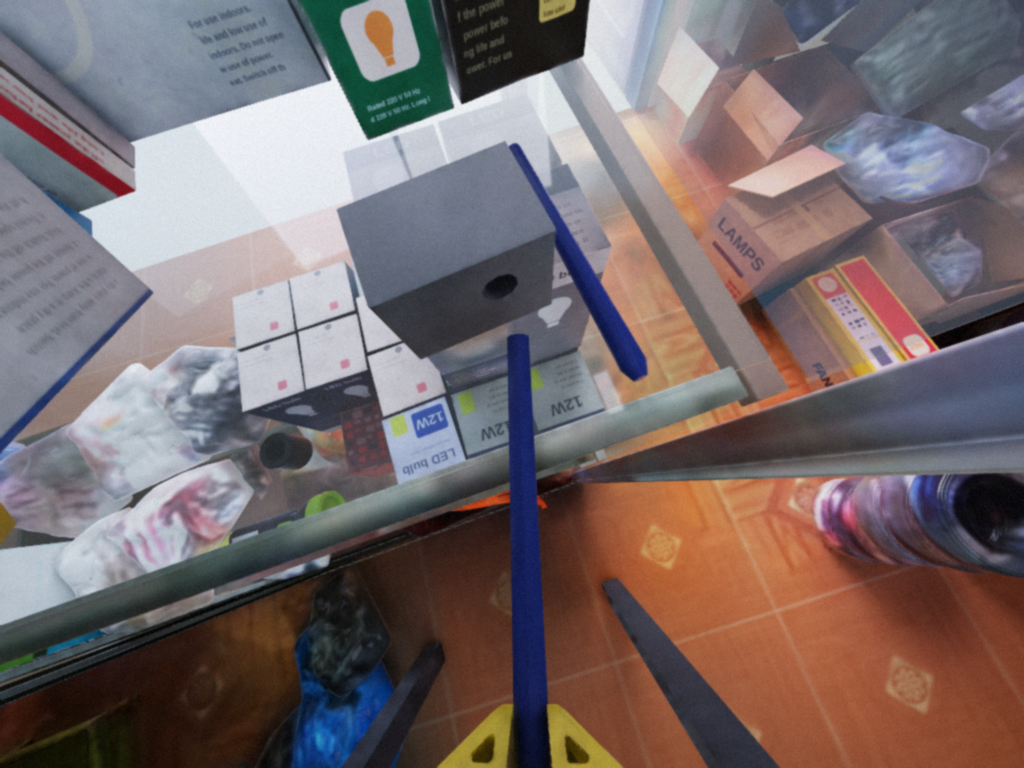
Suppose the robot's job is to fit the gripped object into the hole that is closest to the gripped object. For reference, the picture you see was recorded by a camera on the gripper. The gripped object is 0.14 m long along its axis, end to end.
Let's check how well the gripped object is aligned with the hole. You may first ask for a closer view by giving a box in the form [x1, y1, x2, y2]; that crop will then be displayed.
[410, 210, 630, 430]
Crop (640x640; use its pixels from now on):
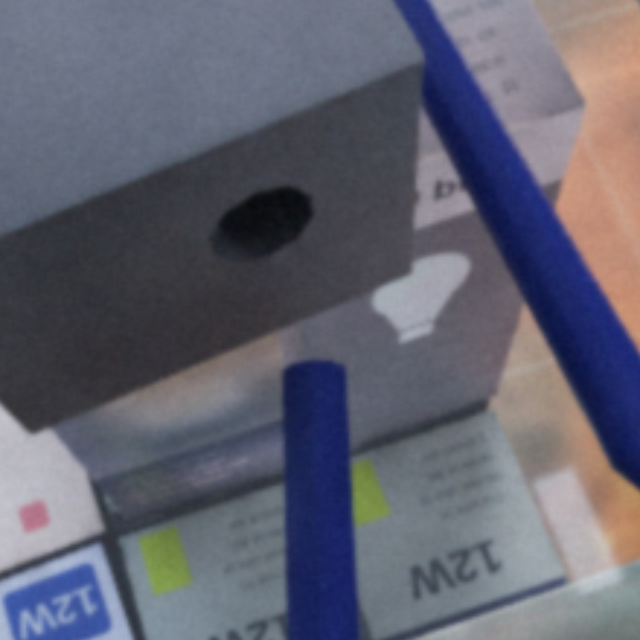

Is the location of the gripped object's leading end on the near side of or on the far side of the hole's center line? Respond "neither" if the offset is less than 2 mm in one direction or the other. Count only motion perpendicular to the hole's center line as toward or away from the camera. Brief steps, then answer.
Leading end at [314, 371], hole at [262, 226]
Gap along the axis ≈ 19.3 mm
Pushed straight in, it lands at [255, 246]
Its miss has a component of 14.5 px to the far side
Scale that way ≈ 4.35 px/mm
Offset = 14.5 / 4.35 = 3.3 mm
Answer: far side

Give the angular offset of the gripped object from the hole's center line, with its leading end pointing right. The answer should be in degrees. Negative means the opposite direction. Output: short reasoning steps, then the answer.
Leading end at [314, 371]
20 mm back along its center line: [320, 532]
If it were straight, that would be at [382, 514]
The difference has a component of 63.9 px left
At about 8.55 px/mm, that's 63.9 / 8.55 = 7.5 mm
Its back end leans asin(7.5 / 20) = 22° that way, so its leading end points right
Answer: 22
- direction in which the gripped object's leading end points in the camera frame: [-0.03, -0.98, 0.21]
